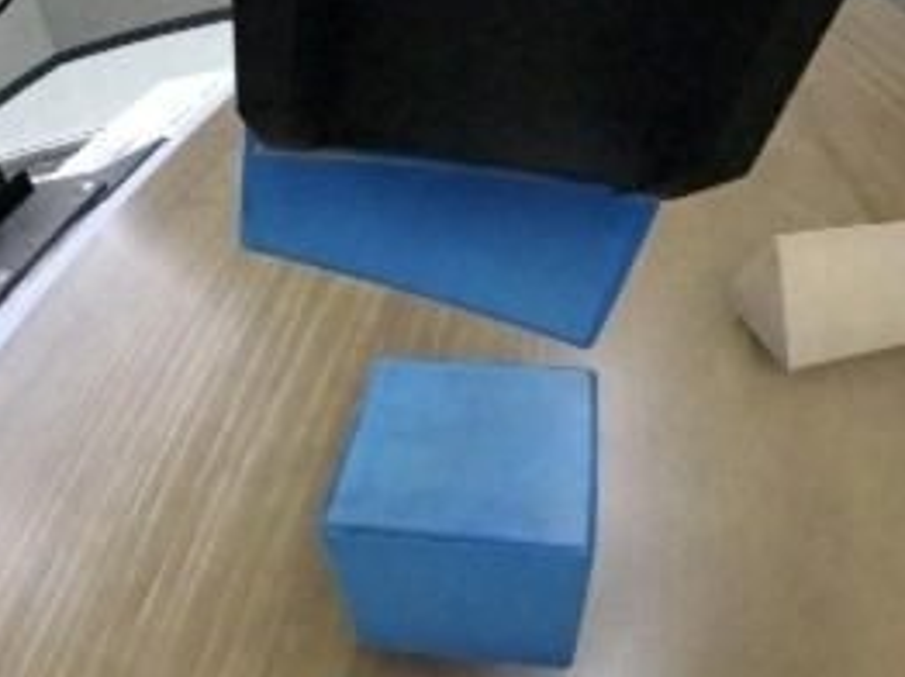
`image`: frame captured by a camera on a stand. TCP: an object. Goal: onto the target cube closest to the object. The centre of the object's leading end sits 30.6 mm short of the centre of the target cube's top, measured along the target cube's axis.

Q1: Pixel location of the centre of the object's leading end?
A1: [440, 213]
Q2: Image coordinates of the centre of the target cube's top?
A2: [469, 438]
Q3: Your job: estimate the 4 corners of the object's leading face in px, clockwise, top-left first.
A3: [333, 124], [588, 196], [593, 357], [227, 251]
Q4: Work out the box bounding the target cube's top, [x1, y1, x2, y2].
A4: [312, 353, 599, 555]
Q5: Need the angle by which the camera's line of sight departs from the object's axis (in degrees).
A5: 63
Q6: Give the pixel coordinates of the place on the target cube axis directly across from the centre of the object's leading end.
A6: [443, 204]
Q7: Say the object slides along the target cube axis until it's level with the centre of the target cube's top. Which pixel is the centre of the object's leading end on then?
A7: [467, 448]
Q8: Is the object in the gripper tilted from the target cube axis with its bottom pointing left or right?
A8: Left
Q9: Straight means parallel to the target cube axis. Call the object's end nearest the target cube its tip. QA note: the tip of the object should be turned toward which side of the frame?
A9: Right
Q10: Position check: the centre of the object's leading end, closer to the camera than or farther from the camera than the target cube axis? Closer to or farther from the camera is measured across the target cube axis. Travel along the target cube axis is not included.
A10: Closer
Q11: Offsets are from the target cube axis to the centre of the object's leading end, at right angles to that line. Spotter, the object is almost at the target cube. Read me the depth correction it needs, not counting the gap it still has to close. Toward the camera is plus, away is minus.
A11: -1.5 mm
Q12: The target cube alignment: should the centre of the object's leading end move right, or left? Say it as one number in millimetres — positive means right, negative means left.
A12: 0.4
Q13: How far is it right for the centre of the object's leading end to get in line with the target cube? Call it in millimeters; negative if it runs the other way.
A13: 0.4
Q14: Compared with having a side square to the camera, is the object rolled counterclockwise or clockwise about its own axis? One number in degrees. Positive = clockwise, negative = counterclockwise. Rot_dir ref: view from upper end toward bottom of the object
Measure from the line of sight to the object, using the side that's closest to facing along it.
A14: 2
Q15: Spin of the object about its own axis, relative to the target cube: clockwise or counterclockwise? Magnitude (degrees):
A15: 1° clockwise
